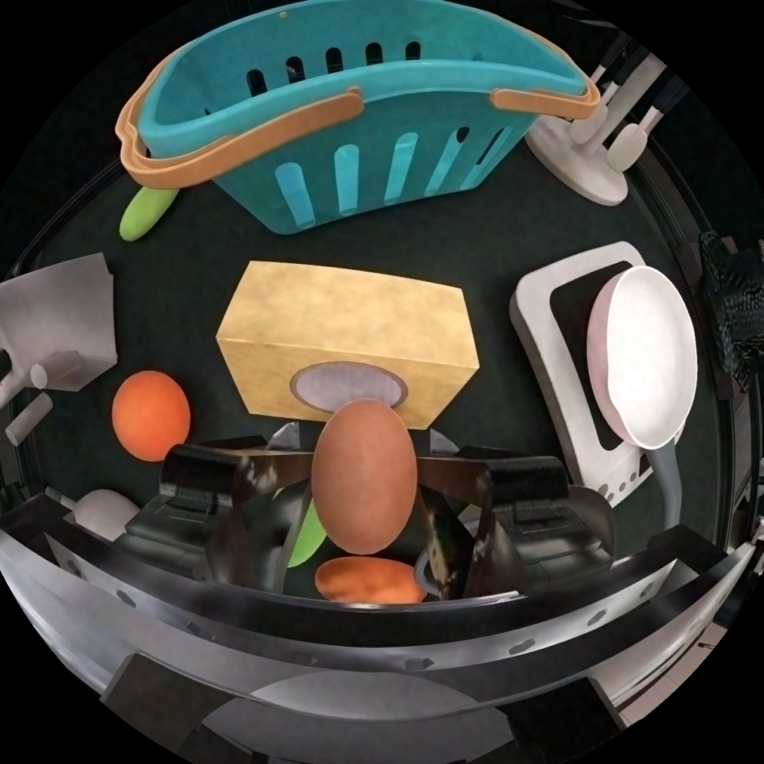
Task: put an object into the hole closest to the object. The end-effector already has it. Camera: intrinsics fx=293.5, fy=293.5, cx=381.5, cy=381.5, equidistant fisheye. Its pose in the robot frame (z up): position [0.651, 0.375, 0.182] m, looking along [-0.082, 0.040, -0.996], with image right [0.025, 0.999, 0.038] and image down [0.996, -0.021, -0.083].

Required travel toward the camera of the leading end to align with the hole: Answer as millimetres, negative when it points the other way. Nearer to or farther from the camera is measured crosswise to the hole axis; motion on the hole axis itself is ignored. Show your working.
Leading end at (367, 400), hole at (348, 393)
Gap along the axis ≈ 2.8 mm
Pushed straight in, it lands at (367, 394)
Its miss has a component of 0.3 px away from the camera
Scale that way ≈ 1.13 px/mm
Offset = 0.3 / 1.13 = 0.3 mm
So: 0.3
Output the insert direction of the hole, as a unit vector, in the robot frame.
[-0.90, 0.04, -0.44]
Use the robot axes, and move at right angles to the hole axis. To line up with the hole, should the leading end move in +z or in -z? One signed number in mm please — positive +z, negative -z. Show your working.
Move right ≈ -8.1 mm, along [0.07, 1.00, -0.04]
Move away from the camera ≈ -0.3 mm, along [0.43, -0.07, -0.90]
z: -8.1 × -0.04 + -0.3 × -0.9 = 0.6 mm
So: 0.6
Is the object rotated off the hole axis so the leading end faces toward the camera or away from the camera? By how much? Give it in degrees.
toward, 5°
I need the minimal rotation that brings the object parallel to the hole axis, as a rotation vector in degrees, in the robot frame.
[0, -4, 0]
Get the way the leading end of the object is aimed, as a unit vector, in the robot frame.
[-0.93, 0.05, -0.36]
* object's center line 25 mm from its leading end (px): (365, 459)
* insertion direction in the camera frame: [0.00, -0.86, 0.51]
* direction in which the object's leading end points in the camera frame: [0.02, -0.90, 0.44]
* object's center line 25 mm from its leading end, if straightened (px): (365, 458)
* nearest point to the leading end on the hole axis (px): (348, 399)
